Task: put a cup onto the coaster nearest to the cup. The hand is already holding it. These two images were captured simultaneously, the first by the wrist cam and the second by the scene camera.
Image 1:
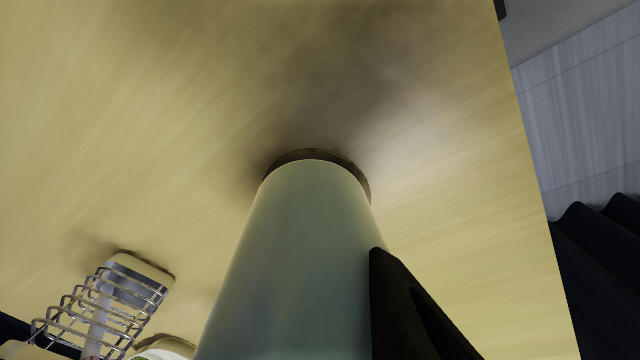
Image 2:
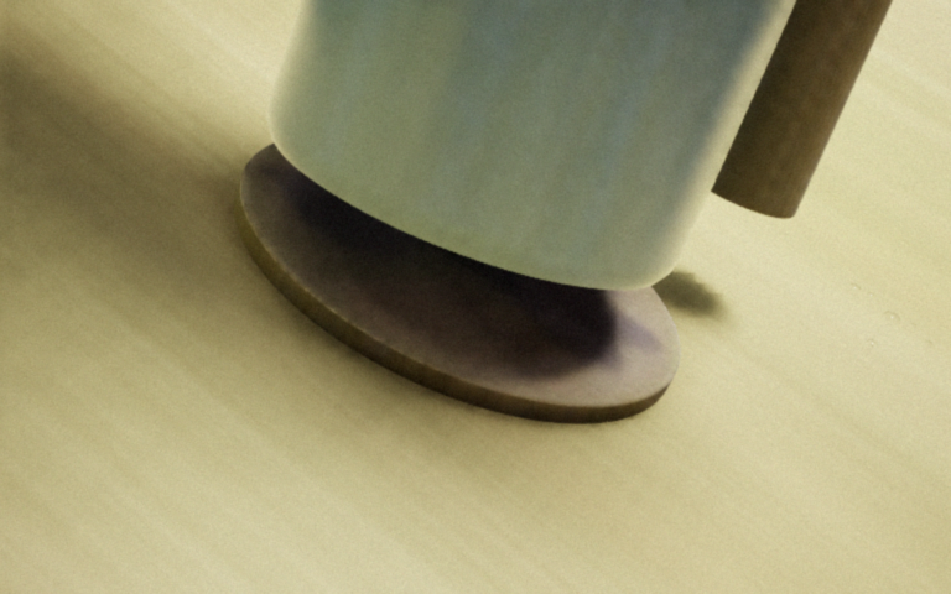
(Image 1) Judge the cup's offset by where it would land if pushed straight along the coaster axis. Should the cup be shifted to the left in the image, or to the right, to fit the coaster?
It should be shifted to the right.
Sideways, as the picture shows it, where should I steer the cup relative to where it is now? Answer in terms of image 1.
Further right
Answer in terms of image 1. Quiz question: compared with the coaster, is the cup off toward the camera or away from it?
Toward it
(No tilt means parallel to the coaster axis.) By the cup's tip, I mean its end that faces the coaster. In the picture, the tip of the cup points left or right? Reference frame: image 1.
left
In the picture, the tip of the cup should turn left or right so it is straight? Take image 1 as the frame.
right
